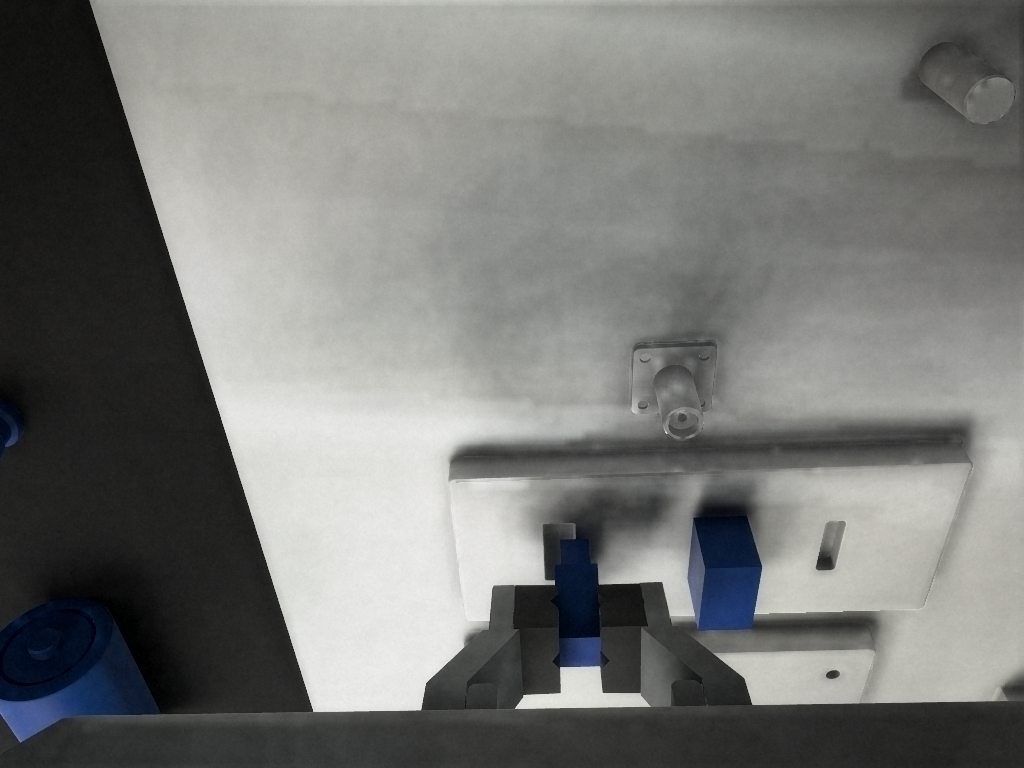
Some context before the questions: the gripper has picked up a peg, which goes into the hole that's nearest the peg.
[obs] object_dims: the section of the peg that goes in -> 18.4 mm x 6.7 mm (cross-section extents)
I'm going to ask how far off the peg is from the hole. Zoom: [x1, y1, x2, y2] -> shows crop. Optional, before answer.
[490, 480, 720, 710]
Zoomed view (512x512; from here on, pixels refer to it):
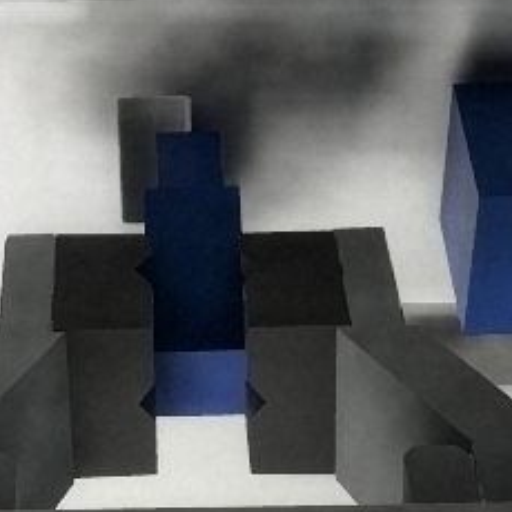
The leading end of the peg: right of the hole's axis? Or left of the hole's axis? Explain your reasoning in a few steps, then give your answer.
Leading end at (190, 193), hole at (155, 161)
Gap along the axis ≈ 1.3 mm
Pushed straight in, it lands at (189, 183)
Its miss has a component of 33.3 px right
Scale that way ≈ 9.24 px/mm
Offset = 33.3 / 9.24 = 3.6 mm
Final answer: right
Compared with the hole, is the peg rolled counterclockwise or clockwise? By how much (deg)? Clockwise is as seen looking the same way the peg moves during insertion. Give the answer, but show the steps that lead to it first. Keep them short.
Across its leading end, its midline runs from (159, 194) to (221, 192)
Matched to the hole, that would run from (159, 193) to (221, 192)
So it's rolled about 1° counterclockwise
Final answer: 1° counterclockwise
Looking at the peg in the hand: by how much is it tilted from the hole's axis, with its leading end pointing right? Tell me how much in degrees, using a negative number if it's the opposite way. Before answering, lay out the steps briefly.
Leading end at (190, 193)
20 mm back along its center line: (198, 341)
If it were straight, that would be at (201, 345)
The difference has a component of 3.0 px left
At about 10.04 px/mm, that's 3.0 / 10.04 = 0.3 mm
Its tail end leans asin(0.3 / 20) = 1° that way, so its leading end points right
Final answer: 1
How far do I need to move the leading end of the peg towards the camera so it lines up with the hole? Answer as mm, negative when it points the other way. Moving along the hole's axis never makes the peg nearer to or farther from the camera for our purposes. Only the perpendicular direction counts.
3.7
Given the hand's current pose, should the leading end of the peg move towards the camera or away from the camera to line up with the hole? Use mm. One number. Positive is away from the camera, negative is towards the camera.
-3.7
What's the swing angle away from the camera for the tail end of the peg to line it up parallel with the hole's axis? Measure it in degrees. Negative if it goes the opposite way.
2
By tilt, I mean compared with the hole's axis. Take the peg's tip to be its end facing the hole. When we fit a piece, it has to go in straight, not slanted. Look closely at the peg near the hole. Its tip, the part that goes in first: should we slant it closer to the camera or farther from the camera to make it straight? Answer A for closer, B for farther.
A
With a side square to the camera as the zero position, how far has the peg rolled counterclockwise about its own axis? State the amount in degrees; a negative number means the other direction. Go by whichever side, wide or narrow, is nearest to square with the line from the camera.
0
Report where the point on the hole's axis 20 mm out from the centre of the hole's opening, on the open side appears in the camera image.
(163, 311)
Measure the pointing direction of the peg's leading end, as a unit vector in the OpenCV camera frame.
[0.02, -0.56, 0.82]
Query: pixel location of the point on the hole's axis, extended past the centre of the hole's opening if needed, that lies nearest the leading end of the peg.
(155, 170)
